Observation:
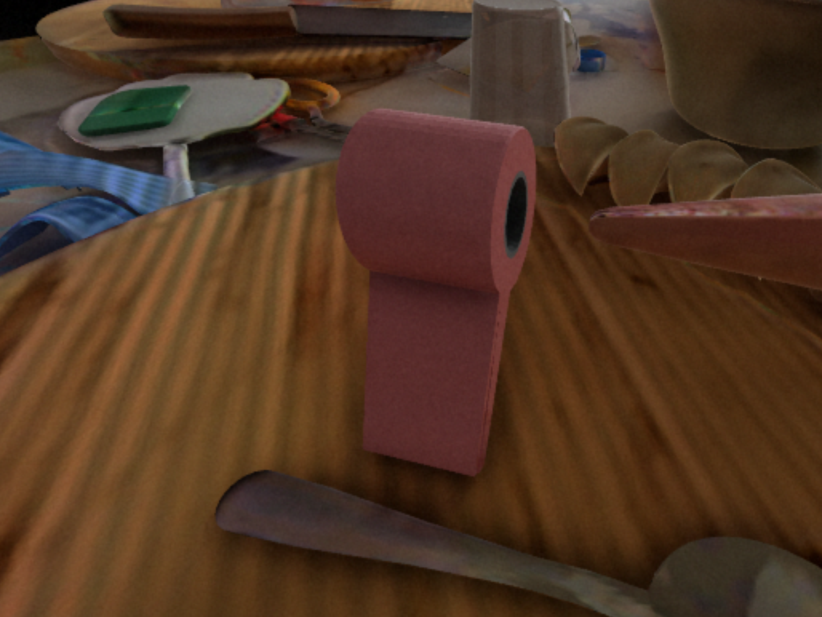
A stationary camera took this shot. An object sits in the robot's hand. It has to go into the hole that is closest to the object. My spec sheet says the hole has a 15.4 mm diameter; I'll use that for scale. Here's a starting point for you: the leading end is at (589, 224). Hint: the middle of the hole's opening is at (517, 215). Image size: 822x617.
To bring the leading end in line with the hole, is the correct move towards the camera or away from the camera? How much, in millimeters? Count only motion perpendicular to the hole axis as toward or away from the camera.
0 mm
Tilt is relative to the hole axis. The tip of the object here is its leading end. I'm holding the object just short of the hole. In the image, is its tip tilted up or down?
Down
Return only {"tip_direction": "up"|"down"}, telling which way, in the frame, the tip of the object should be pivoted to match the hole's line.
{"tip_direction": "up"}
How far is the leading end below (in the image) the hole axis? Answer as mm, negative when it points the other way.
-1
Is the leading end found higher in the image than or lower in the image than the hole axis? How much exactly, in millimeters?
1 mm higher
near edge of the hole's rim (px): (506, 214)
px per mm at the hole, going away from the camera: 1.2
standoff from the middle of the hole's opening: 15 mm
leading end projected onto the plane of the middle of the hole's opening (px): (517, 213)
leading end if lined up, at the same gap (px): (589, 227)
